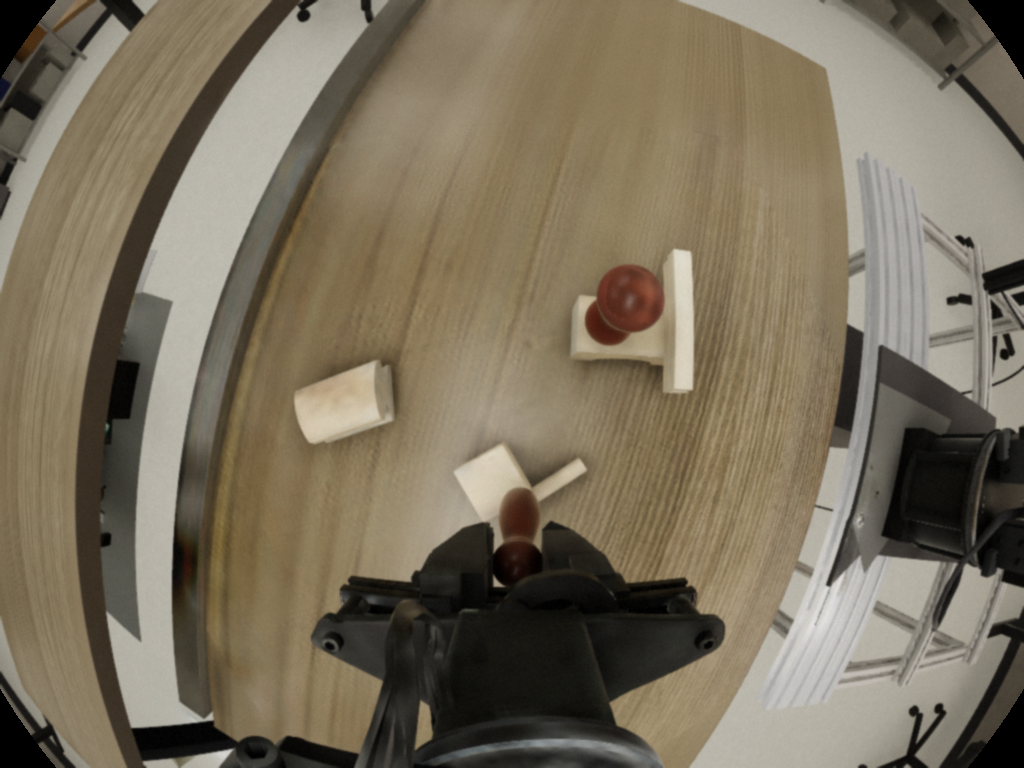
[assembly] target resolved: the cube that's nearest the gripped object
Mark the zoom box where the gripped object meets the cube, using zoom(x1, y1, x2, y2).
zoom(430, 420, 630, 620)
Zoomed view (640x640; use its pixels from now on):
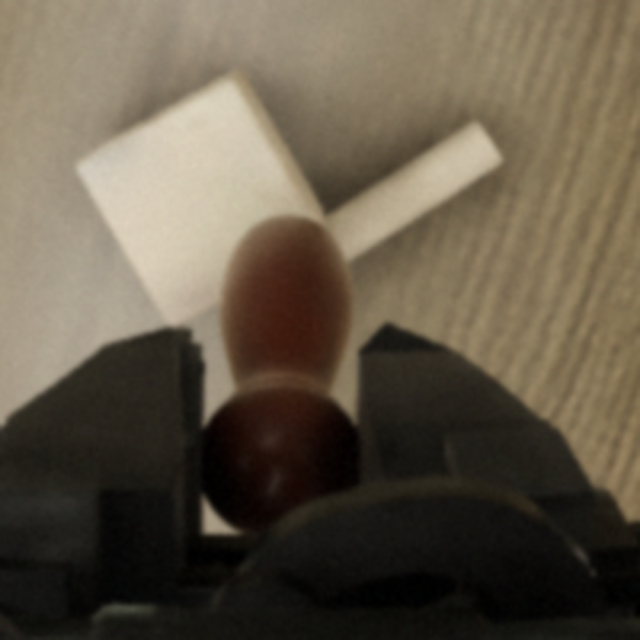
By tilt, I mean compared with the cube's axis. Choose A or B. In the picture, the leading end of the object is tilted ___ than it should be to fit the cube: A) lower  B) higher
B
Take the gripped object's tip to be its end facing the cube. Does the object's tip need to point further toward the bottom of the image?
Yes
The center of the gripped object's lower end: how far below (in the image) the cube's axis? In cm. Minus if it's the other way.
0.87
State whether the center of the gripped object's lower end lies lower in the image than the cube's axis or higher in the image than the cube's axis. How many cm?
Lower, 0.87 cm
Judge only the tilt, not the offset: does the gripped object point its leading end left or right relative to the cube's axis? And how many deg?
Right, 1 degree
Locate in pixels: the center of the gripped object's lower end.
(288, 266)
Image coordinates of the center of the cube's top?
(200, 207)
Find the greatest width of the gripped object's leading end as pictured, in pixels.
114 px
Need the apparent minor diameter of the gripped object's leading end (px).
105 px
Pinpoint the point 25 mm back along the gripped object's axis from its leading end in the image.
(285, 329)
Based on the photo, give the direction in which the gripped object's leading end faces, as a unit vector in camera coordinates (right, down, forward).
[0.03, -0.06, 1.00]
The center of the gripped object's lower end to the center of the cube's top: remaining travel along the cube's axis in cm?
Hard to tell when looking along the axis: probably 0.00 to 1.60 cm. A side view would settle it.
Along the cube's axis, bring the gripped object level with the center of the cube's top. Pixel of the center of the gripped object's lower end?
(288, 261)
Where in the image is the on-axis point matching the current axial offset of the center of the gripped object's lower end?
(199, 210)
